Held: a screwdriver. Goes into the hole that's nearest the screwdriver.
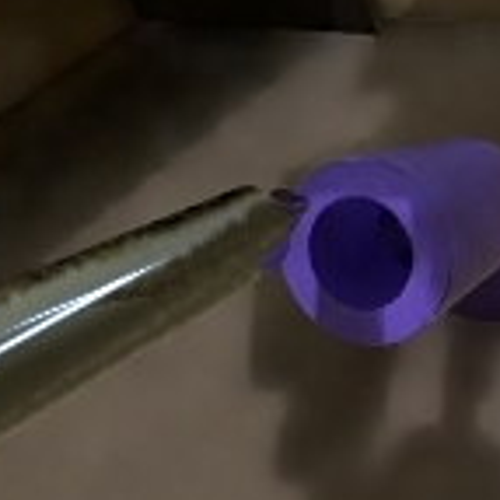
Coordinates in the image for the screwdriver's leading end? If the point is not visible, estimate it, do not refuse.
(306, 201)

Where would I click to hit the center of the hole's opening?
(358, 253)

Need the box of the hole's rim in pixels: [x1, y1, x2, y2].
[308, 196, 413, 310]

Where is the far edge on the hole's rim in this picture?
(311, 268)

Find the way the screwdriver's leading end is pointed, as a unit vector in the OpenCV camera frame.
[0.51, -0.26, 0.82]

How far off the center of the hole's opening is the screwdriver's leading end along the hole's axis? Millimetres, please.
6 mm

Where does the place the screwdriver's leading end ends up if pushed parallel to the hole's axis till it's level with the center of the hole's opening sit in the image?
(332, 195)

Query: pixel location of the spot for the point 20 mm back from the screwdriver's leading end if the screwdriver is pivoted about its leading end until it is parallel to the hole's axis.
(198, 230)

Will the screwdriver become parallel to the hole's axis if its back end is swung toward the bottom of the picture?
No

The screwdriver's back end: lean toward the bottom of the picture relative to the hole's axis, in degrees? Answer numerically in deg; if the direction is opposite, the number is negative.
7

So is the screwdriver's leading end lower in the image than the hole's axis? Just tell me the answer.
No

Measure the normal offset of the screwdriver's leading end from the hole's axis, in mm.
8
